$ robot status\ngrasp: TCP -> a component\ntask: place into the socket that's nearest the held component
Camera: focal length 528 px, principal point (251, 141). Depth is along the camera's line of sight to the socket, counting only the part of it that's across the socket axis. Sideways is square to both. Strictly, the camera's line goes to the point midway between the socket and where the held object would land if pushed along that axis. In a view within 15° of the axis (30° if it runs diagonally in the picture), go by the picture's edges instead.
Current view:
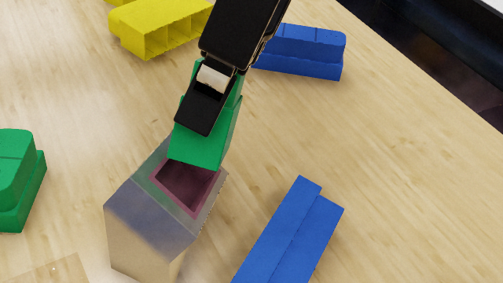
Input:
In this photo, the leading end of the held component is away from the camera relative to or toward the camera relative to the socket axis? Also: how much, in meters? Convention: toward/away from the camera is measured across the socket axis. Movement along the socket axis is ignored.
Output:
0.002 m away
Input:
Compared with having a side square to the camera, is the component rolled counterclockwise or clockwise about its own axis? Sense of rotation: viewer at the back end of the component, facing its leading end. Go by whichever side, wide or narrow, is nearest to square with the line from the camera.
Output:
clockwise
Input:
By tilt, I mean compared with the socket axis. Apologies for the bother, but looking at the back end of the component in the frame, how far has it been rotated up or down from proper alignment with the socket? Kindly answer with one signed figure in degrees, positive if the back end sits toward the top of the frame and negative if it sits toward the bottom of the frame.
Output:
+29°
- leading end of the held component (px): (200, 151)
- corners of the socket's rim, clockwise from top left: (183, 140), (217, 171), (194, 213), (154, 177)
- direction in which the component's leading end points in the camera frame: [-0.26, 0.94, 0.23]
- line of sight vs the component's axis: 74°
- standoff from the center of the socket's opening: 0.016 m
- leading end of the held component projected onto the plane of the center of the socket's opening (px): (184, 167)
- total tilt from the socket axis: 30°
